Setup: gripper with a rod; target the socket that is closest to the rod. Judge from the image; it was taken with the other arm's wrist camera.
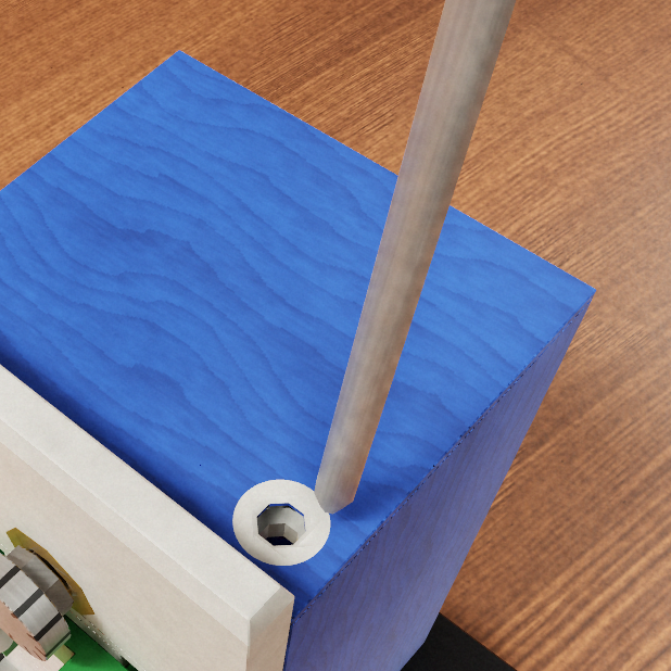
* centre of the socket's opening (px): (281, 521)
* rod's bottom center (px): (329, 507)
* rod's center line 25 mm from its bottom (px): (356, 417)
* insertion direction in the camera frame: [0.06, 0.47, 0.88]
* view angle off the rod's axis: 37 degrees
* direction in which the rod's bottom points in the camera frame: [-0.03, 0.58, 0.82]
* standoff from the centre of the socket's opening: 4.9 mm
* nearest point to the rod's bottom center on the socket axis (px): (282, 509)
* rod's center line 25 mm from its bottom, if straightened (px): (344, 433)
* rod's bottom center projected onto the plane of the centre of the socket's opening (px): (327, 519)
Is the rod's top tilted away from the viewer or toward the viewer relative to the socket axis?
away
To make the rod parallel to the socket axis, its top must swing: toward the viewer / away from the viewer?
toward
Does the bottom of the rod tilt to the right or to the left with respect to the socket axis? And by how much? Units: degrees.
3 degrees left
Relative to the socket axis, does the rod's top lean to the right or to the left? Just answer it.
right
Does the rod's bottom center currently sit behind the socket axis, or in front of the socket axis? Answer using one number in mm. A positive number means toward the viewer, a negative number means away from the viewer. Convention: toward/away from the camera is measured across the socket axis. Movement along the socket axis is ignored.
-2.0
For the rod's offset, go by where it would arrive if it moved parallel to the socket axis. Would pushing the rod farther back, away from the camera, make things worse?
Yes
